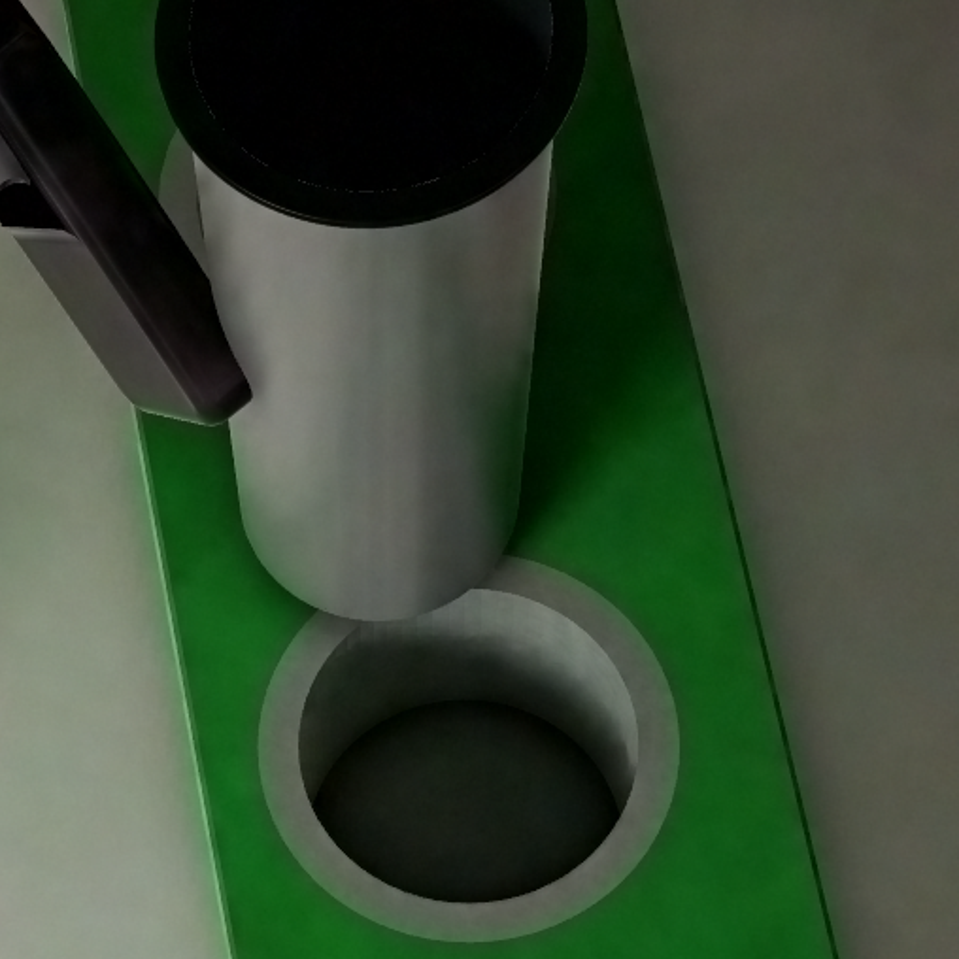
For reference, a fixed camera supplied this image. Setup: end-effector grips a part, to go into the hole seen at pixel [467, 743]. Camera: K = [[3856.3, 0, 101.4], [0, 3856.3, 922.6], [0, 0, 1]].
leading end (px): (379, 495)
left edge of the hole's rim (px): (298, 743)
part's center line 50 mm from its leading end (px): (373, 238)
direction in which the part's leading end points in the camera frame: [0.08, 0.32, 0.94]
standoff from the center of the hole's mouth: 1.5 mm
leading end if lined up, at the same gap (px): (468, 737)
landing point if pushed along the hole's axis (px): (379, 502)
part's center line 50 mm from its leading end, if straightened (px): (373, 237)
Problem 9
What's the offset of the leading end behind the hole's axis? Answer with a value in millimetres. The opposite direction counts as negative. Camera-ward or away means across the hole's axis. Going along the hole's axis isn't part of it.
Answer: 24.9
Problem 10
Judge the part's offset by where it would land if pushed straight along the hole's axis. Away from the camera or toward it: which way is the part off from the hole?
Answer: away
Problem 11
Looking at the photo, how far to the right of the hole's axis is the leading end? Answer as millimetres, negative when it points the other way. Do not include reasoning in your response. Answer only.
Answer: -8.4
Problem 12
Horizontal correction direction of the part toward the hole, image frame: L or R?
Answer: R
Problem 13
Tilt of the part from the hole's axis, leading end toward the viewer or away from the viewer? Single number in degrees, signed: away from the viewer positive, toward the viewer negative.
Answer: 0
